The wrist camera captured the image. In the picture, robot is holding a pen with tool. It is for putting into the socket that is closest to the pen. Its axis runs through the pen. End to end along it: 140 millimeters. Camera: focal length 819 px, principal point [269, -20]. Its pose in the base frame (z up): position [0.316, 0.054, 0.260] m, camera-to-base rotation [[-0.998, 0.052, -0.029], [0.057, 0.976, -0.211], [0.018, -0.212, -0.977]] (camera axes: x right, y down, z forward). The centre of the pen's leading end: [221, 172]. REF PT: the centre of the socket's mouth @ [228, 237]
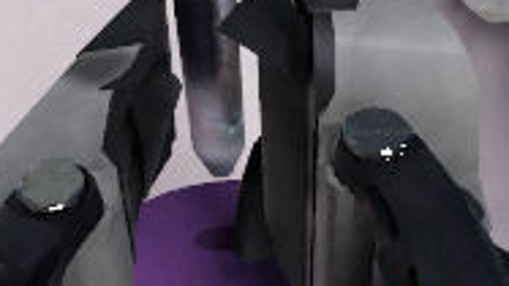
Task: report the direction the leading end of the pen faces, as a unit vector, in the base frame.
[0.00, 0.57, -0.82]
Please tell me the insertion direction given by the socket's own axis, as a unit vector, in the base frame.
[0.00, 0.91, -0.42]
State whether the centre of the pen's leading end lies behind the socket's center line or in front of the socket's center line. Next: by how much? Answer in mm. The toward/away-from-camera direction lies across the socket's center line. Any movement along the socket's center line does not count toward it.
behind, 0.6 mm
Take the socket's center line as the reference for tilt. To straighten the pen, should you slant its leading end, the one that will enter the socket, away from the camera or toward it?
toward
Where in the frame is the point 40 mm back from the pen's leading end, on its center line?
[208, 42]
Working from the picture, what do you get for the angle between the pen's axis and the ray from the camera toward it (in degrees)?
34.1°
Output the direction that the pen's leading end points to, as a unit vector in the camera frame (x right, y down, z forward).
[0.02, 0.73, 0.68]
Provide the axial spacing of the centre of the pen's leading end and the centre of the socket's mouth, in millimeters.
14.8 mm
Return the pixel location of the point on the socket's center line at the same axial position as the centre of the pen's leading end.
[224, 173]
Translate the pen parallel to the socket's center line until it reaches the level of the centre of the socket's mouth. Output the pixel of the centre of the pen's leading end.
[225, 236]
